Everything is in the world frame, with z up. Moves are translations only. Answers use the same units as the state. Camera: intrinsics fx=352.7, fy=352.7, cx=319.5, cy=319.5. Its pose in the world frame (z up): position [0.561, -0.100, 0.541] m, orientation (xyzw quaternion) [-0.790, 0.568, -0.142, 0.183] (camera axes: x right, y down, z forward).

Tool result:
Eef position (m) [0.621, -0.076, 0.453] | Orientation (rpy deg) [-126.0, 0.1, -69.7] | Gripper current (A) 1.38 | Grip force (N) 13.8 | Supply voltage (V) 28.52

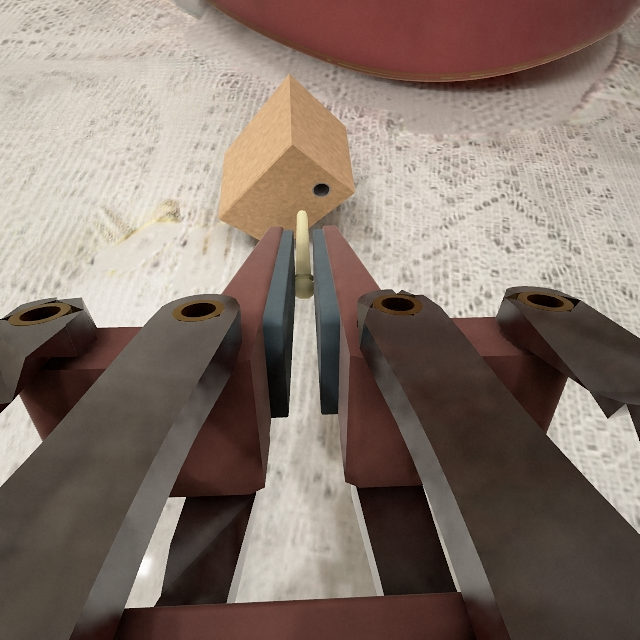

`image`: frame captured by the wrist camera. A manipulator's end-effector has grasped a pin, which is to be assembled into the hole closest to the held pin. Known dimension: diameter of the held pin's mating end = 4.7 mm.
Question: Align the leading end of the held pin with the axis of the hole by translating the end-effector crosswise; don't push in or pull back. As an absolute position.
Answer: [0.624, -0.083, 0.448]
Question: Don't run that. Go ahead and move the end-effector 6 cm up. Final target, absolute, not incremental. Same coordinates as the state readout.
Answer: [0.621, -0.076, 0.513]
